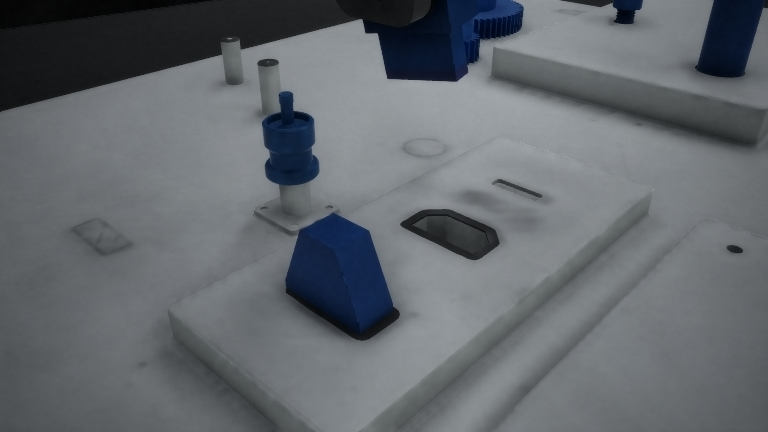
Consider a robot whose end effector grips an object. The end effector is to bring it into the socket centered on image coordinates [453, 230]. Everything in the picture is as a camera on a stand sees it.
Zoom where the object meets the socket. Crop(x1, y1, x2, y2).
crop(230, 0, 560, 330)
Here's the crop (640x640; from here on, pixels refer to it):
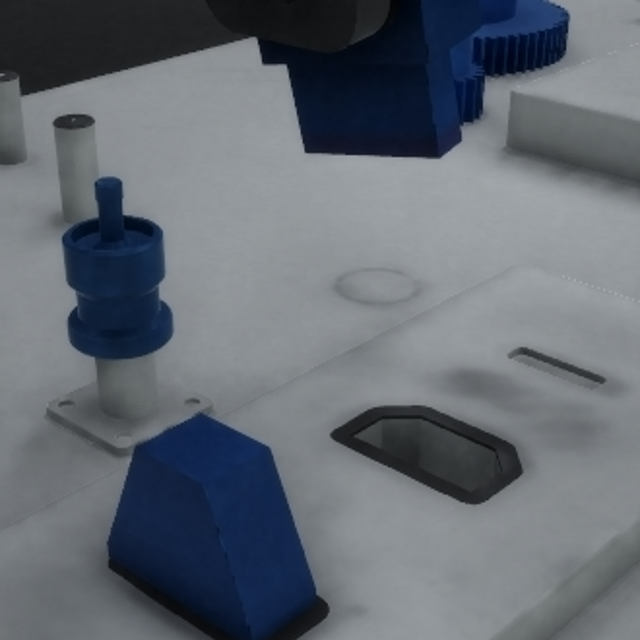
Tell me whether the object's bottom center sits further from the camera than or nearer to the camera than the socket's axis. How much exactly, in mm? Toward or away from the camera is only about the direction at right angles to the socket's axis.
8 mm further
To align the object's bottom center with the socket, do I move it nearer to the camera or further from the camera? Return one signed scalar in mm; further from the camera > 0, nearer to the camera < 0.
-8
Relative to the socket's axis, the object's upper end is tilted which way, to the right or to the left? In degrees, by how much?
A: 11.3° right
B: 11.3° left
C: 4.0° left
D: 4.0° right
B
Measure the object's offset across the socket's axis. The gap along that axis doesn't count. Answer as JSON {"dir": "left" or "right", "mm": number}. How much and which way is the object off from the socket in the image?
{"dir": "left", "mm": 7}
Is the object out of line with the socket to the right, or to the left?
left
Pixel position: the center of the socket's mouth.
[433, 446]
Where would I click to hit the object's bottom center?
[387, 144]
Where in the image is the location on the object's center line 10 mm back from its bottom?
[372, 56]
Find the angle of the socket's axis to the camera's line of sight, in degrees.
58.0
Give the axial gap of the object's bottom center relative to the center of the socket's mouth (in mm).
35
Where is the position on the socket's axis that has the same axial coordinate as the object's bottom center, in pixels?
[451, 169]
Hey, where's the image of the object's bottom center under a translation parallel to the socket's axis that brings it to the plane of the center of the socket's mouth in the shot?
[377, 411]
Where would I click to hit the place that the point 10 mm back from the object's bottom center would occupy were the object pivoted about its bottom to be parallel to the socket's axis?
[390, 55]
